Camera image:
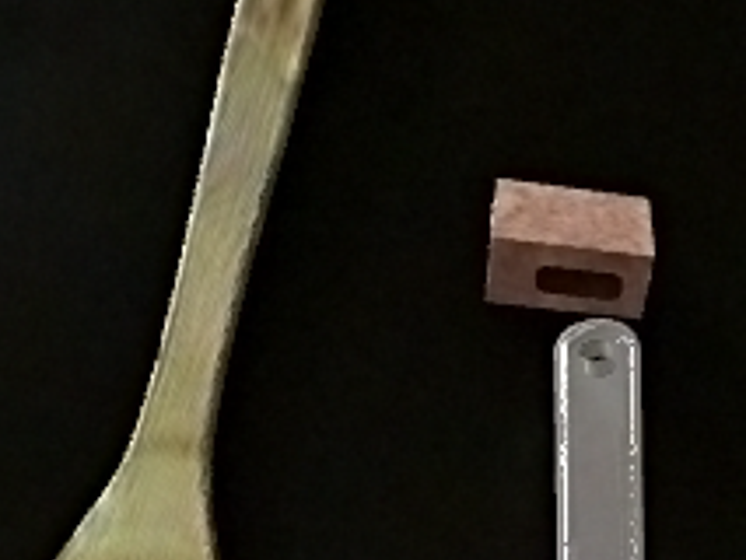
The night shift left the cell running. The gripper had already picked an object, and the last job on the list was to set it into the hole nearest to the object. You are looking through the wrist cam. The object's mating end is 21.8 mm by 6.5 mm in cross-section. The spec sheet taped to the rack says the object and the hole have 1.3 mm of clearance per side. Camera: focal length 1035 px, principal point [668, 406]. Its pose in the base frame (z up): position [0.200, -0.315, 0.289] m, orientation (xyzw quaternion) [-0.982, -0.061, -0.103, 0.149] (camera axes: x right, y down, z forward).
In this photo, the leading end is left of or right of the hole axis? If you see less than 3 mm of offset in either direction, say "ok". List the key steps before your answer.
Leading end at [596, 324], hole at [579, 283]
Gap along the axis ≈ 18.0 mm
Pushed straight in, it lands at [595, 283]
Its miss has a component of 15.6 px right
Scale that way ≈ 3.71 px/mm
Offset = 15.6 / 3.71 = 4.2 mm
Answer: right
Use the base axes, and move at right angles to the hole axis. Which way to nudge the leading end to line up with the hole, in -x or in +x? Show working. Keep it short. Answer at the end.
Move right ≈ -4.2 mm, along [0.98, 0.13, 0.16]
Move away from the camera ≈ -0.2 mm, along [0.20, -0.51, -0.84]
x: -4.2 × 0.98 + -0.2 × 0.2 = -4.2 mm
Answer: -x
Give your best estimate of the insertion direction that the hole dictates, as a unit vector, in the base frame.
[-0.03, 0.85, -0.53]
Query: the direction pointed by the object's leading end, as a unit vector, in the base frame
[-0.06, 0.92, -0.40]
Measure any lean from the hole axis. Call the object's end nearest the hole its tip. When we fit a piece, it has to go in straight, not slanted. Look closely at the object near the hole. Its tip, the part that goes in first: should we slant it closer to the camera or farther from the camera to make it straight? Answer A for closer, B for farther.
B
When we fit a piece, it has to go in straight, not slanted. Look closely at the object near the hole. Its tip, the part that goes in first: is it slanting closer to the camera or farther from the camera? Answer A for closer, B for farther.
A
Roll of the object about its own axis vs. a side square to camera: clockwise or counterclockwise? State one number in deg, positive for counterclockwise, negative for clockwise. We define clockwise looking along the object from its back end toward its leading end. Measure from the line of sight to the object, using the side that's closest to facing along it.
7
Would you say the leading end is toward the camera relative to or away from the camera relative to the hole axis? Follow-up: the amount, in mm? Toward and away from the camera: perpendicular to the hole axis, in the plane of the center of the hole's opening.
away, 0.2 mm
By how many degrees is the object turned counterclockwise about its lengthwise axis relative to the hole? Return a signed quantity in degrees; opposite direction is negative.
17
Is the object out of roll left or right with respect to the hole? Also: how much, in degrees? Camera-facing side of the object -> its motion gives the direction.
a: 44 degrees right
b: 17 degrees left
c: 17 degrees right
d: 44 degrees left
b
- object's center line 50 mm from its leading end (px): [600, 481]
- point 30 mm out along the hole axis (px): [580, 352]
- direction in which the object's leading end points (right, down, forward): [-0.06, -0.77, 0.64]
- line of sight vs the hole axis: 35 degrees
